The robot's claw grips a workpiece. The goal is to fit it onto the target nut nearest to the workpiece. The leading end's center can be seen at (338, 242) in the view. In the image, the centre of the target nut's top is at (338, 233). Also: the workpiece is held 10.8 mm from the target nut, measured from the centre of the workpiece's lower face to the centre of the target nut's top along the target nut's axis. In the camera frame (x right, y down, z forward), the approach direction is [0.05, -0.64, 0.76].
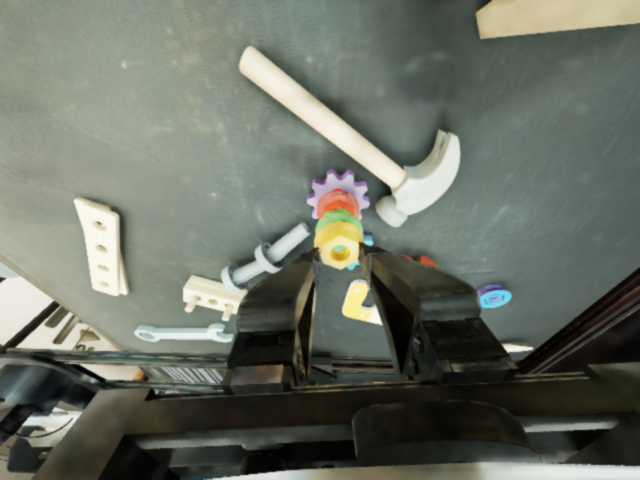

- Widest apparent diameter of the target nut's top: 48 px
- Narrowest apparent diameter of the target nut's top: 37 px
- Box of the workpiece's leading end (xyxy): [313, 220, 363, 262]
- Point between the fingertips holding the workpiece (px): (339, 248)
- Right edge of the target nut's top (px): (363, 232)
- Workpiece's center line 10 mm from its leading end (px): (339, 251)
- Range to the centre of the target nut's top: 16.3 cm
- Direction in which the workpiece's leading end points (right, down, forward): [-0.01, -0.53, 0.85]
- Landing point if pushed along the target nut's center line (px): (338, 233)
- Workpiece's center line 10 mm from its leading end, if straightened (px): (338, 252)
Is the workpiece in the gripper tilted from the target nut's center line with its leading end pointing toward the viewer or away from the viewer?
Away
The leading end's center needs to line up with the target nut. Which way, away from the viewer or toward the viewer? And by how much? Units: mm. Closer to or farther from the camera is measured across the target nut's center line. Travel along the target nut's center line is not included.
0 mm
